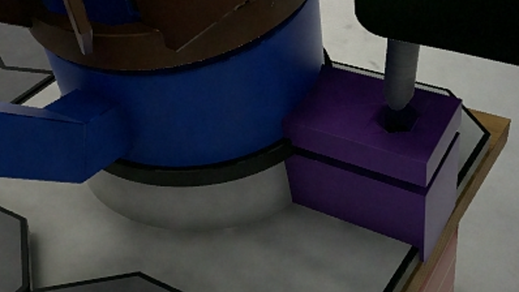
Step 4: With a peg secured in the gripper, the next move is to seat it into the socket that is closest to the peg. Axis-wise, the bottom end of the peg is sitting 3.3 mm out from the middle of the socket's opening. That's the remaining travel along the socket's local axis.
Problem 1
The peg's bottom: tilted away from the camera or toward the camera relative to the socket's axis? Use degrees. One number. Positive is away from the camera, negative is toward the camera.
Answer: 1

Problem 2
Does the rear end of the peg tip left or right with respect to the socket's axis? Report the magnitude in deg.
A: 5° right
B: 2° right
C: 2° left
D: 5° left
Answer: A

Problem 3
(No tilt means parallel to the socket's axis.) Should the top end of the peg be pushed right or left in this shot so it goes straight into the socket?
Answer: Left.
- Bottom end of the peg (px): (396, 105)
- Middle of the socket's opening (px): (396, 116)
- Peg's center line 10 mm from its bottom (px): (400, 69)
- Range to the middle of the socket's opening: 17.8 cm
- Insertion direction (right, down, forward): [0.22, 0.73, 0.65]
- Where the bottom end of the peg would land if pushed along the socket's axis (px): (396, 117)
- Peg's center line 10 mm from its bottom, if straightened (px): (396, 69)
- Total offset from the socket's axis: 0.2 mm
